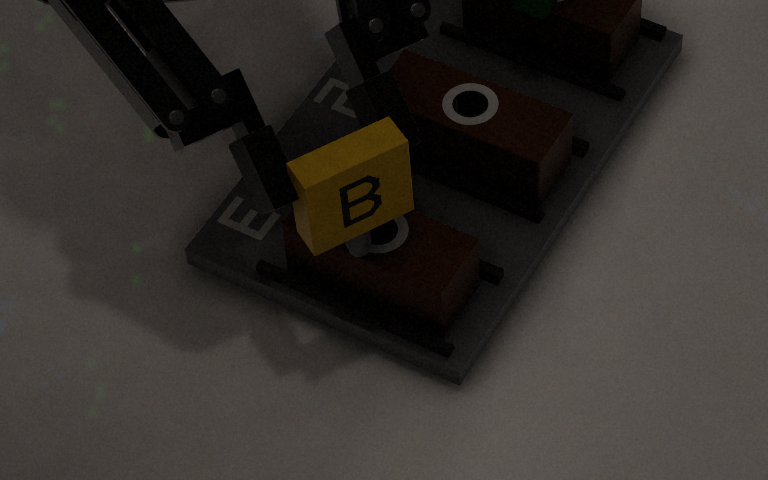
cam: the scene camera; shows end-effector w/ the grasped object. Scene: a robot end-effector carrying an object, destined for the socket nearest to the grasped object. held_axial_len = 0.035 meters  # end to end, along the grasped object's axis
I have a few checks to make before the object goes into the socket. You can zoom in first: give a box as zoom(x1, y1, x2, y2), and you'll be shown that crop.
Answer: zoom(310, 160, 460, 310)
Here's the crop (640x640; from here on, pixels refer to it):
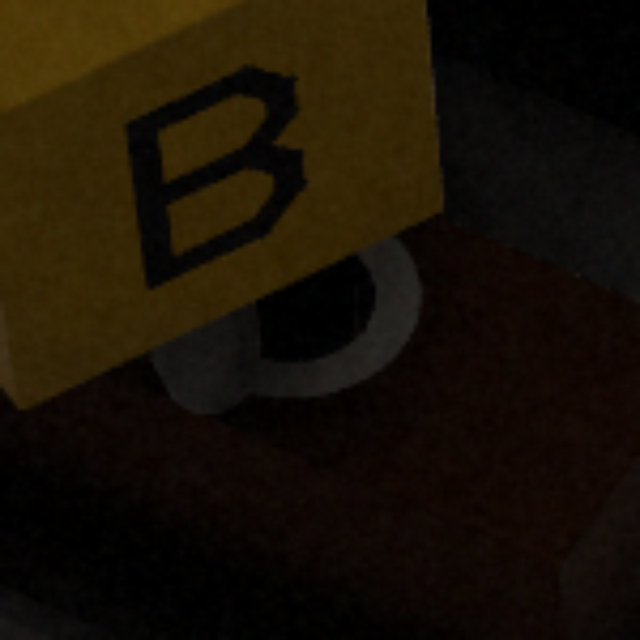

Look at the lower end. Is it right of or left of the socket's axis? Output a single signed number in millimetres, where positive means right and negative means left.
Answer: -5.0

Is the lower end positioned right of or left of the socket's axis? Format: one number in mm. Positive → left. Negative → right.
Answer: 5.0

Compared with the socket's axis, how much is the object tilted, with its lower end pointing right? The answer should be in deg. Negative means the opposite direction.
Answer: 1

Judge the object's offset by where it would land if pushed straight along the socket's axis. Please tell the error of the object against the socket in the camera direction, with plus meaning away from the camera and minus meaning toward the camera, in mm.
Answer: -6.8 mm

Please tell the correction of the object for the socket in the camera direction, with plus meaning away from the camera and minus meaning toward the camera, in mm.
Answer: +6.8 mm

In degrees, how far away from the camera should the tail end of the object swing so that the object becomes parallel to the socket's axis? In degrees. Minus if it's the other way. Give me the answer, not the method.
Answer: 0
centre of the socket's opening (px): (294, 298)
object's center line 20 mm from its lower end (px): (181, 150)
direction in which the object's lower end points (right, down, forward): [0.07, 0.62, 0.78]
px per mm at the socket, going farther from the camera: 14.1
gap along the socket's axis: 1.7 mm
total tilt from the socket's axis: 1°
